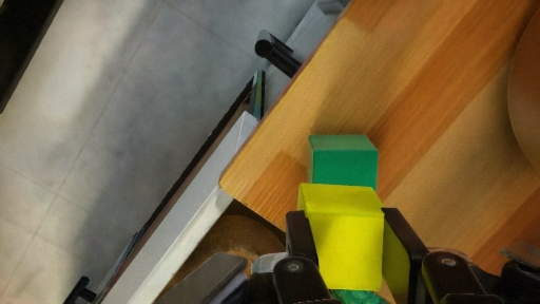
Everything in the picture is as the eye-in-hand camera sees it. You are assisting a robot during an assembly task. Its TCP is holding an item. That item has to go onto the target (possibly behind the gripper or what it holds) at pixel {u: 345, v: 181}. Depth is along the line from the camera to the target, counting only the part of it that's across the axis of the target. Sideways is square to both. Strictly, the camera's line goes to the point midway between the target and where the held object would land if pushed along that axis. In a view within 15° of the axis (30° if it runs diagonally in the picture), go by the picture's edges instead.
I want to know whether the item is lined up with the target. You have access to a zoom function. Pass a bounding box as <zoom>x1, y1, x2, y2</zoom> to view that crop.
<zoom>240, 90, 420, 270</zoom>
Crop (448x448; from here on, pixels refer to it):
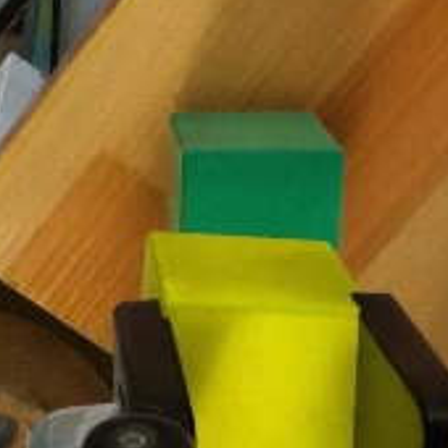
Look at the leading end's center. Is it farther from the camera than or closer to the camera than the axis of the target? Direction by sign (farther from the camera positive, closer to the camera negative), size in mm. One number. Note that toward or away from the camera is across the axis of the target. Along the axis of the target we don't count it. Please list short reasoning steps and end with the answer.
Leading end at [228, 318], target at [261, 228]
Gap along the axis ≈ 25.6 mm
Pushed straight on, it lands at [209, 260]
Its miss has a component of 11.6 px farther from the camera
Scale that way ≈ 5.09 px/mm
Offset = 11.6 / 5.09 = 2.3 mm
Final answer: 2.3
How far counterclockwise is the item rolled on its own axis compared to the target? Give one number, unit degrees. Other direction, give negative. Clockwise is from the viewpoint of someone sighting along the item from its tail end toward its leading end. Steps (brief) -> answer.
Across its leading end, its midline runs from [138, 313] to [318, 323]
Matched to the target, that would run from [138, 319] to [318, 317]
So it's rolled about 4° clockwise
Final answer: -4
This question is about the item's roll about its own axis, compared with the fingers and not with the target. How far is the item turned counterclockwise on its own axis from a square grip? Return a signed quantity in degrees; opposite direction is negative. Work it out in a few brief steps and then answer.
Across its leading end, its midline runs from [138, 313] to [318, 323]
Square in the fingers, that would run from [138, 321] to [318, 316]
So it's rolled about 5° clockwise
Final answer: -5
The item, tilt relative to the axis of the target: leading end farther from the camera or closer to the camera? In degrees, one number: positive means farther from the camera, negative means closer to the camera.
0
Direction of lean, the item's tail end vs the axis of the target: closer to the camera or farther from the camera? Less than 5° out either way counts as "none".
none
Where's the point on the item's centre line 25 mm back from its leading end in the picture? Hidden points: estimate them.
[255, 391]
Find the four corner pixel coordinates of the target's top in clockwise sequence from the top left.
[183, 152], [346, 151], [336, 300], [179, 301]
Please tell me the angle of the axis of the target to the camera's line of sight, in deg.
22°
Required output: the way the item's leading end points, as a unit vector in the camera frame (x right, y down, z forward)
[-0.02, -0.28, 0.96]
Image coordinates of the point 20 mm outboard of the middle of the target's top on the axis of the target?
[281, 270]
